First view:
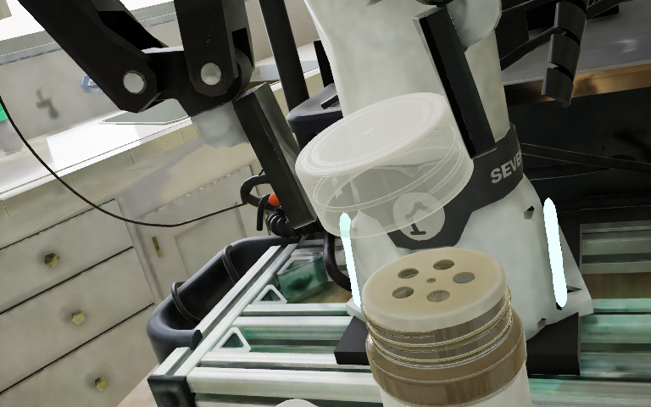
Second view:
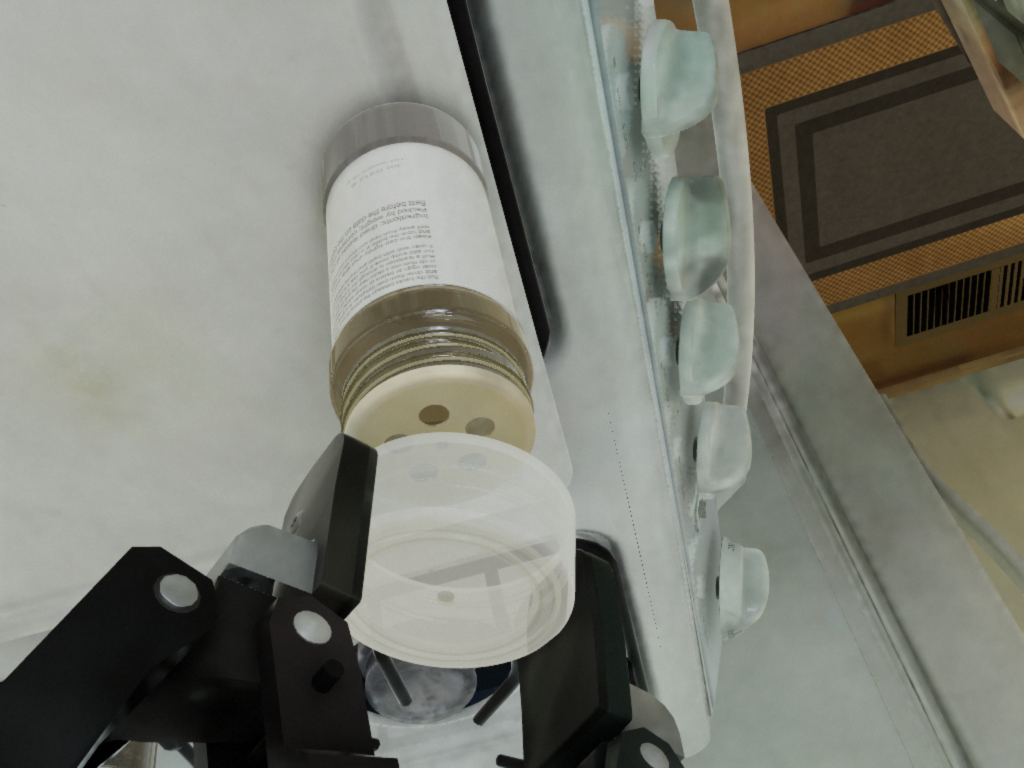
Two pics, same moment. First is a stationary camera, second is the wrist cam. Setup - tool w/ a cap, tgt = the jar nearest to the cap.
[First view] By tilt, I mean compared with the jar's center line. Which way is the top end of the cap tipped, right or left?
It's tipped left.
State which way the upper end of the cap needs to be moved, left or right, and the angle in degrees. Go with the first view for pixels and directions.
Right, 10 degrees
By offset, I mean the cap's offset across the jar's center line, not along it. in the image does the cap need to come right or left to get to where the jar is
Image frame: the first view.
right
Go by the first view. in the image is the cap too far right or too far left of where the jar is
too far left
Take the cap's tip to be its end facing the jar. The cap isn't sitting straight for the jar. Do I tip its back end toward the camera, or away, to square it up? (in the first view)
Away
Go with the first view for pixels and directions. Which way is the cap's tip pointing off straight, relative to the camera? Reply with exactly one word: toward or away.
away
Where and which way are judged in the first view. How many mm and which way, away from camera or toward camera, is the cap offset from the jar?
6 mm away from the camera.
